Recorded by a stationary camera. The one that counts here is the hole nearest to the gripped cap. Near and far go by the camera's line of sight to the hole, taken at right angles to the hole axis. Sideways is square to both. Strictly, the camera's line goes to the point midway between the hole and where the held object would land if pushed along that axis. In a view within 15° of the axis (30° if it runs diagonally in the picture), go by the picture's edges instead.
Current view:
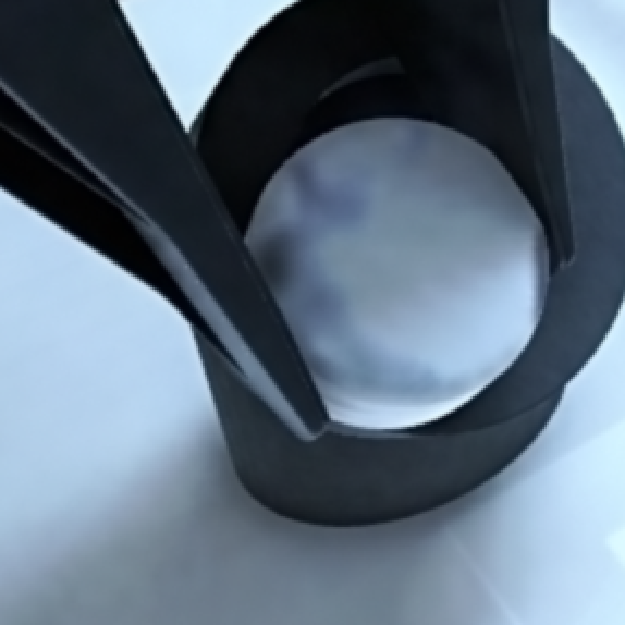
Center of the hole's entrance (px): (432,196)
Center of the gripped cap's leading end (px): (380,289)
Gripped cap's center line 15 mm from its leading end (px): (400,259)
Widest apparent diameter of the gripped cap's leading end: 283 px
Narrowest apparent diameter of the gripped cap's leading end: 266 px
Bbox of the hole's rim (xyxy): [283, 55, 568, 345]
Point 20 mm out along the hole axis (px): (479,169)
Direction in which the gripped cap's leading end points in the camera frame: [-0.27, 0.32, 0.91]
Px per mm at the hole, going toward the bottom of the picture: 6.4
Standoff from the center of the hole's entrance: 6 mm
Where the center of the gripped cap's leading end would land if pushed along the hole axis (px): (369,294)
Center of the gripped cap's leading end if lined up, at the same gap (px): (444,189)
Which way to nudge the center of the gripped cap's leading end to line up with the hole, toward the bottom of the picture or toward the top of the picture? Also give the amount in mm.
Up, 9 mm
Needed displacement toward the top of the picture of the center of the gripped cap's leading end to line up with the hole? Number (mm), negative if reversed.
9
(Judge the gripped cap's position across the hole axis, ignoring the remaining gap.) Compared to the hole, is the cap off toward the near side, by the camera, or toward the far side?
Toward the near side, 16 mm.
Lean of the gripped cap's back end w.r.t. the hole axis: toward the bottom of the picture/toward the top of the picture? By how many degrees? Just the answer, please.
Up, 10°
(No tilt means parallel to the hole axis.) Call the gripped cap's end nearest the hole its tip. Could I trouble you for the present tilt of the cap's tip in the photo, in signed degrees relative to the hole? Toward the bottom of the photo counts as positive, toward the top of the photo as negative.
+10°
